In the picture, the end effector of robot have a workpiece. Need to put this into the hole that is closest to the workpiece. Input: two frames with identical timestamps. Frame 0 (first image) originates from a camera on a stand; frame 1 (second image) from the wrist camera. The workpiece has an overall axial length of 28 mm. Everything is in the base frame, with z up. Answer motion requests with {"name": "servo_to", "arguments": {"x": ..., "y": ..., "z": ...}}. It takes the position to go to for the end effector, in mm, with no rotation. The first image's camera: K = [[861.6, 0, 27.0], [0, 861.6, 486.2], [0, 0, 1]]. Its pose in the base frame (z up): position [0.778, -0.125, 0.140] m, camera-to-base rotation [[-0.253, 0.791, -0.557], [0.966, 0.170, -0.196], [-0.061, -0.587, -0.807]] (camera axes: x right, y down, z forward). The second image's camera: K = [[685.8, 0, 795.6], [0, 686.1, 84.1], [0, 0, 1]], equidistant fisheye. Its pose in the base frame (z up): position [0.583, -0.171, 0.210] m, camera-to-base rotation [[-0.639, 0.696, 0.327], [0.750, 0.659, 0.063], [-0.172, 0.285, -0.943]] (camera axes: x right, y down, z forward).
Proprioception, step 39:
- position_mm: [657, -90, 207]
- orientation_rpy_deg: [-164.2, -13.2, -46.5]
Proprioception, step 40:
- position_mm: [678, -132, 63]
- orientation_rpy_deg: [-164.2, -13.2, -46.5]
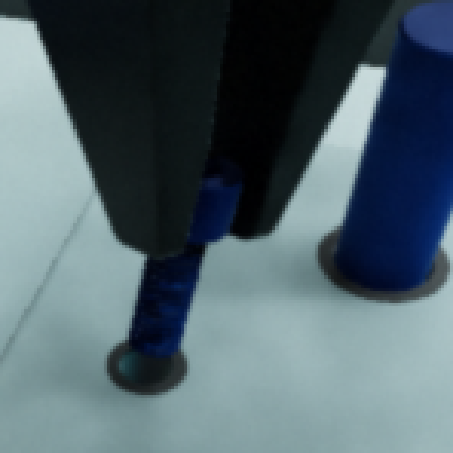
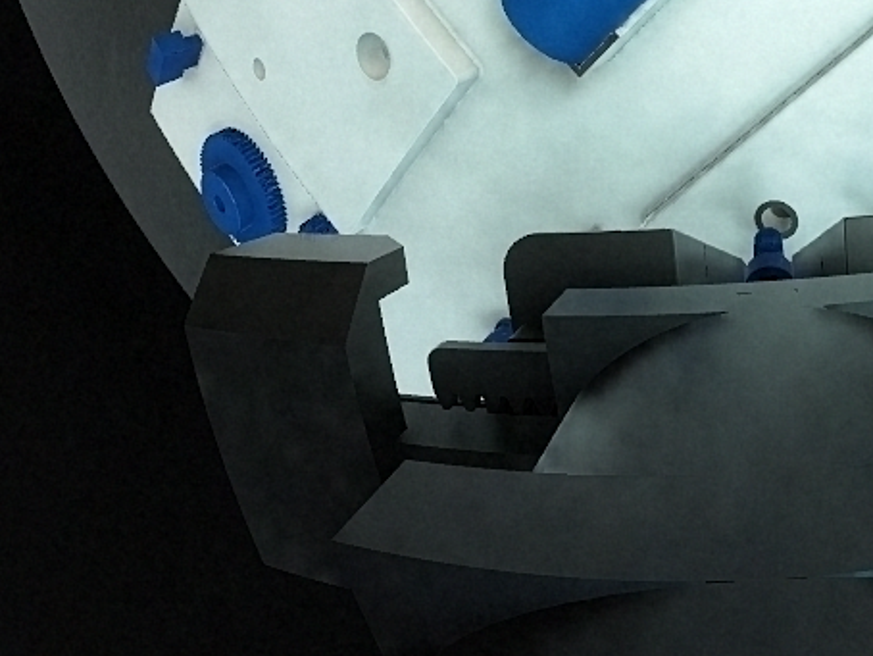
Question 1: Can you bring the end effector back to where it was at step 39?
{"name": "servo_to", "arguments": {"x": 657, "y": -90, "z": 207}}

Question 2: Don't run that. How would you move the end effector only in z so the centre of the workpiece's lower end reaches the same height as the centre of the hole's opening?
{"name": "servo_to", "arguments": {"x": 678, "y": -132, "z": 56}}

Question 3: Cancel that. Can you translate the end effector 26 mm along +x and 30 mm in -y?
{"name": "servo_to", "arguments": {"x": 704, "y": -162, "z": 63}}
